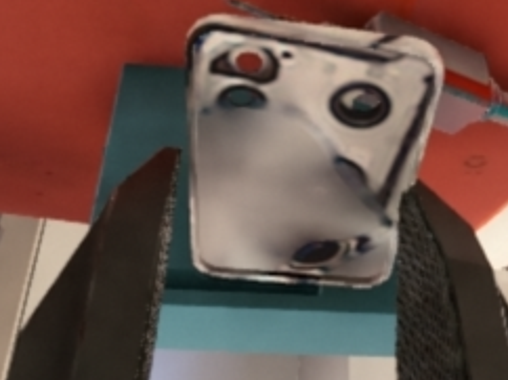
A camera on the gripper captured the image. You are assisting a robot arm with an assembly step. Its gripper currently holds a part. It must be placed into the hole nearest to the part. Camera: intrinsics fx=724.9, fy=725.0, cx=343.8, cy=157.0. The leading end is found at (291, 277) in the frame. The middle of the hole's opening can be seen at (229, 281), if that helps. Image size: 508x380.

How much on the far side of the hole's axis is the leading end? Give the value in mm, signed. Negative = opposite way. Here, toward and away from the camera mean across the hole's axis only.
-4.8

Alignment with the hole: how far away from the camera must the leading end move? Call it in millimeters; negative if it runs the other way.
4.8

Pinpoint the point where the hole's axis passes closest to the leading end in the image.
(227, 256)

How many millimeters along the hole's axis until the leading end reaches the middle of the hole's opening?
14.3 mm

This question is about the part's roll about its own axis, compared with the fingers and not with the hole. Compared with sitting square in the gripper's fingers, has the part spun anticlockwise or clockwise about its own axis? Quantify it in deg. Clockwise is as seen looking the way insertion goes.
2.6° clockwise

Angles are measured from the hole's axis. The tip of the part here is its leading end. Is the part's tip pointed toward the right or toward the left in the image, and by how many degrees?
Toward the left, 2.3°

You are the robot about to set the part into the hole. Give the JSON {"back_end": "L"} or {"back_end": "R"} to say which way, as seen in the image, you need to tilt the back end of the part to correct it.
{"back_end": "L"}

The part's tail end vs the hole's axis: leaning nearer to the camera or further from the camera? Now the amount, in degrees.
13.0° further

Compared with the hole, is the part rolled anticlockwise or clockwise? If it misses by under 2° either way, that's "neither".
neither

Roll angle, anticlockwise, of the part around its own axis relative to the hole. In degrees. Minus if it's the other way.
-1.1

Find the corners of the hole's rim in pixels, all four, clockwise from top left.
(137, 267), (322, 275), (322, 295), (133, 287)

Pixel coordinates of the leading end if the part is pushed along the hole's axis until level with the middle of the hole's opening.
(288, 300)
